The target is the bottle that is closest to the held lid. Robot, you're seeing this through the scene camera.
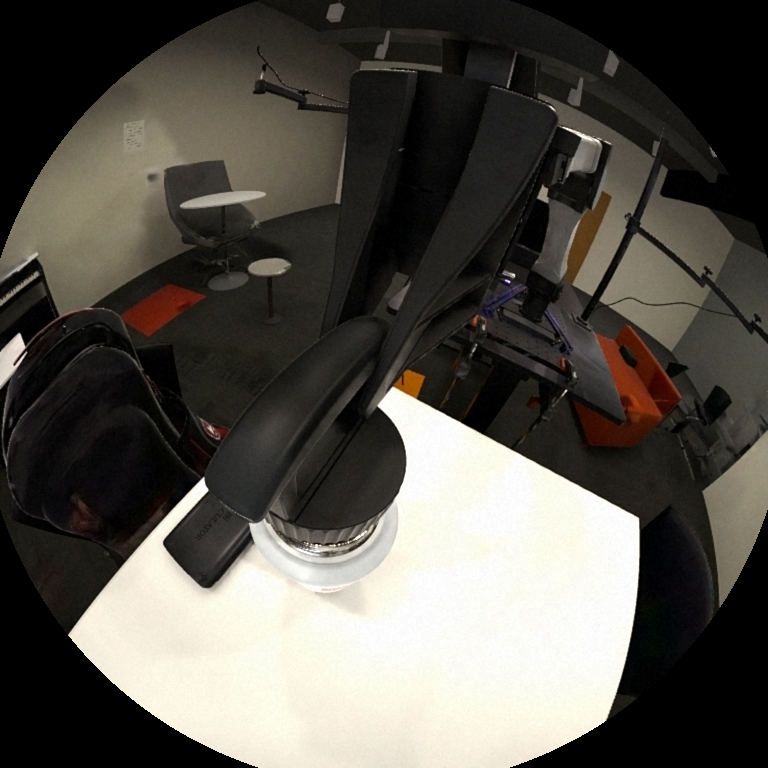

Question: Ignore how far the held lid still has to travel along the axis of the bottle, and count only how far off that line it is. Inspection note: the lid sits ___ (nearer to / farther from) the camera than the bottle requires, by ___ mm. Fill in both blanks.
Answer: Farther from, 4.4 mm

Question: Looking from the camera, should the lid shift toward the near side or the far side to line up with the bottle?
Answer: Near side

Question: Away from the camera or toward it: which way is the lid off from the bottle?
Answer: away

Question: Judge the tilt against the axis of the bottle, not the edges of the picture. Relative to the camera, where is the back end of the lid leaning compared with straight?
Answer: Away from the camera

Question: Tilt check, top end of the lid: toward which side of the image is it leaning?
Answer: Right

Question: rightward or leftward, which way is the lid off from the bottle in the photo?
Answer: leftward

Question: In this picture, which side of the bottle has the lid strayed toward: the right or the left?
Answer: It has strayed toward the left.

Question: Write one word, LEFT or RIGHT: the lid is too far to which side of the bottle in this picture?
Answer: LEFT
